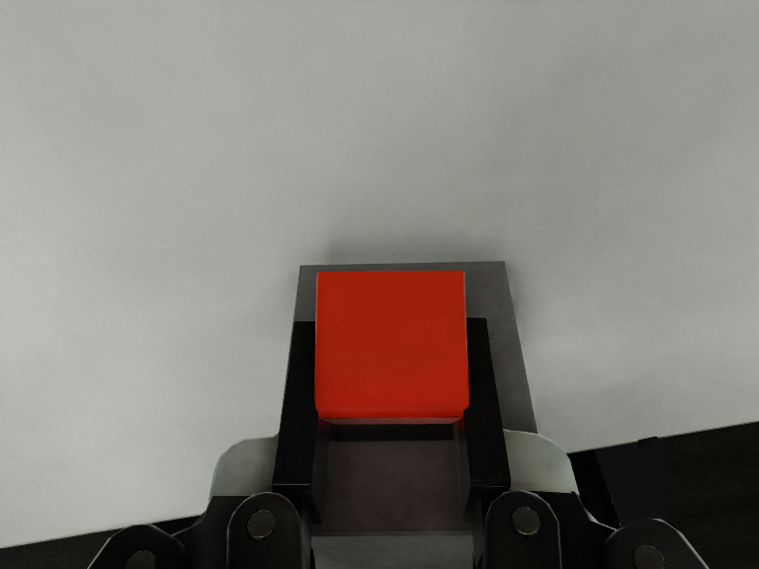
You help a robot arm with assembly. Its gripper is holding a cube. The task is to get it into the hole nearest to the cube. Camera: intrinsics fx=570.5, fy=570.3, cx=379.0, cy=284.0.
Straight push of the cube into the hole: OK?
No. Tilt the cube's tail end 25° away from the viewer, pivoting on its leading end. Then push it straight in.
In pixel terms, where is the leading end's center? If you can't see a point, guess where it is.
(391, 362)
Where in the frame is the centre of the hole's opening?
(390, 376)
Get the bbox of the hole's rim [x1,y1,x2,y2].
[314, 319, 468, 441]
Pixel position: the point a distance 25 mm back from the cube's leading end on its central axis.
(391, 345)
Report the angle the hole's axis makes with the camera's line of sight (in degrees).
32°
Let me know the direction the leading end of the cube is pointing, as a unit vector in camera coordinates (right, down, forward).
[0.02, 0.27, 0.96]
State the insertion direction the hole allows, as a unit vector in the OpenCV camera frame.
[0.03, 0.65, 0.76]
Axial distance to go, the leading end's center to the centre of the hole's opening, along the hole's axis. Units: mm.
7.2 mm
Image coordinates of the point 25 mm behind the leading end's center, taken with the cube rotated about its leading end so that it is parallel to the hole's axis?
(389, 297)
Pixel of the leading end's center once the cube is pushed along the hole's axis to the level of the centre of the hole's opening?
(392, 378)
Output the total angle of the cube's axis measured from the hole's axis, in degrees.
25°
